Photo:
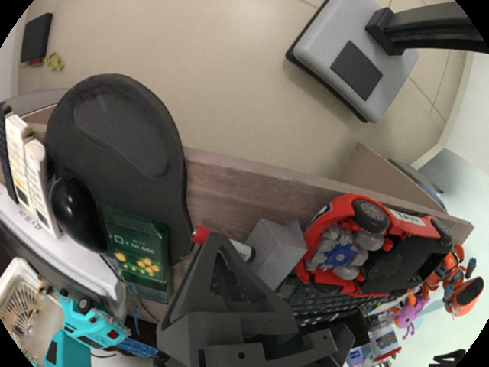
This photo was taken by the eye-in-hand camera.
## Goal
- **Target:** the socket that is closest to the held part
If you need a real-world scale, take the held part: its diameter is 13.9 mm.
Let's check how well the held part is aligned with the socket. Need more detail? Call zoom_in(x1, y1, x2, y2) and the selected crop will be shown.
zoom_in(170, 170, 270, 270)
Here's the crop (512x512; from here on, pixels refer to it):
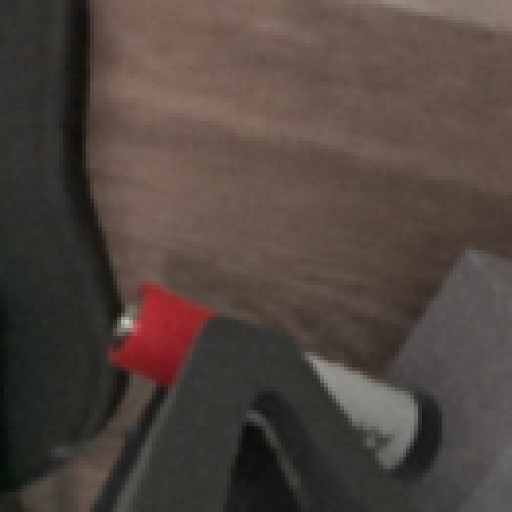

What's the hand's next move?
Swing the held part's back end 8.2° toward the bottom of the picture and 7.1° nearer to the camera, pivoting on its leading end. Then slide it straight in.
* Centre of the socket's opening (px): (412, 437)
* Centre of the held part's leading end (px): (396, 433)
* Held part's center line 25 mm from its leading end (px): (264, 381)
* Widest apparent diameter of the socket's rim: 93 px
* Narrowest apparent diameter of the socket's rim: 55 px
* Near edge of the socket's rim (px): (440, 442)
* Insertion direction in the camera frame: [0.81, 0.36, 0.46]
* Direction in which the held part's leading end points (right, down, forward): [0.83, 0.47, 0.30]
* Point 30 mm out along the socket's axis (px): (255, 401)
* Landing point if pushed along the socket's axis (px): (413, 437)
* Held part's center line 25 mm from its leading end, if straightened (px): (265, 404)
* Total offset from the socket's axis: 0 mm
